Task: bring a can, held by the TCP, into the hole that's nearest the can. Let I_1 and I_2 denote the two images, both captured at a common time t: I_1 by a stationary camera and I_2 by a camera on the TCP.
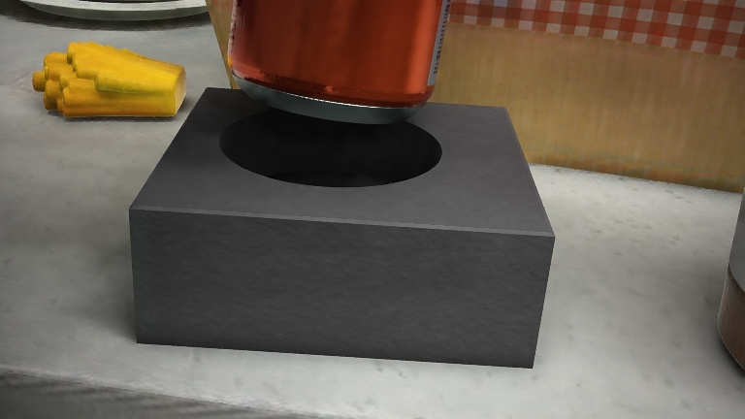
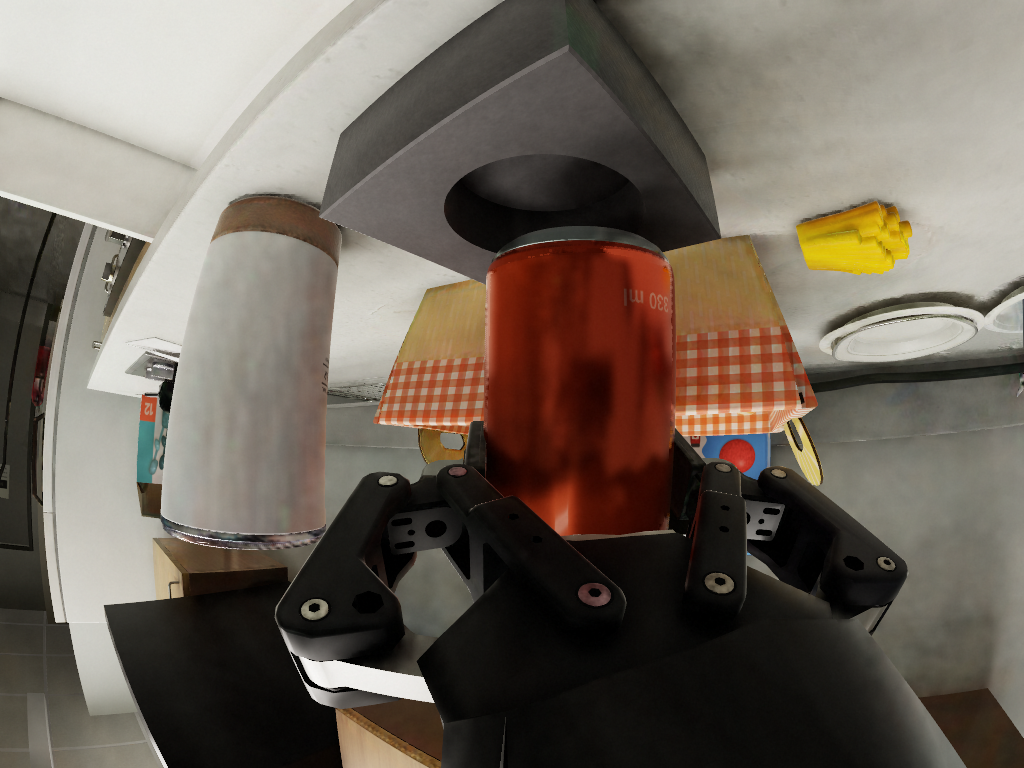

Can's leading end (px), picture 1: [326, 104]
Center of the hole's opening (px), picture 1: [331, 142]
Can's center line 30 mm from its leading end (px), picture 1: [341, 9]
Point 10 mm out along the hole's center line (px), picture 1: [333, 111]
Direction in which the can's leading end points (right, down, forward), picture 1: [-0.17, 0.94, 0.29]
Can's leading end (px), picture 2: [579, 249]
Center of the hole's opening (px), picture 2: [544, 216]
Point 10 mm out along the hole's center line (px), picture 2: [544, 242]
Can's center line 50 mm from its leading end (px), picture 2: [580, 390]
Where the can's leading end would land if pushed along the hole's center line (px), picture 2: [579, 234]
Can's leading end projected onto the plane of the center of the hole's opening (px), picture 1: [325, 123]
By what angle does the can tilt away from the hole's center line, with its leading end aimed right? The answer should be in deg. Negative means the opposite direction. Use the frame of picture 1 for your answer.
-6
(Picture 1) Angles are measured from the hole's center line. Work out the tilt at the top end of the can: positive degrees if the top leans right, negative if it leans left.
+6°
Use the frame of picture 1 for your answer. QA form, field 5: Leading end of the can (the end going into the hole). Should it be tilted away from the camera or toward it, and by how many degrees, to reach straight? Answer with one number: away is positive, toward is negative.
8°
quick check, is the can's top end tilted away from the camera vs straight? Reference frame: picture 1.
yes
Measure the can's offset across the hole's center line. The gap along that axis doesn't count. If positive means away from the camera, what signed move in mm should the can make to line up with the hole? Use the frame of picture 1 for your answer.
-17.2 mm
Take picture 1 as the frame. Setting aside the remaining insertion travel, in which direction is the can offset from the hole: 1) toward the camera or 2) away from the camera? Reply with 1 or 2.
2
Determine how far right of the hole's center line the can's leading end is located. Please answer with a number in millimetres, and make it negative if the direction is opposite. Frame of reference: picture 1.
-2.1
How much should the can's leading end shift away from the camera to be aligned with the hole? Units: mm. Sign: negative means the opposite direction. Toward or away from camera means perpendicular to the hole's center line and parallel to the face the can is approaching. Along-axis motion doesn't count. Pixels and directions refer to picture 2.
-12.5
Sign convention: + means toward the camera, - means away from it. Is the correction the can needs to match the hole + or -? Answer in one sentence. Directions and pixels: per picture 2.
The correction is +.
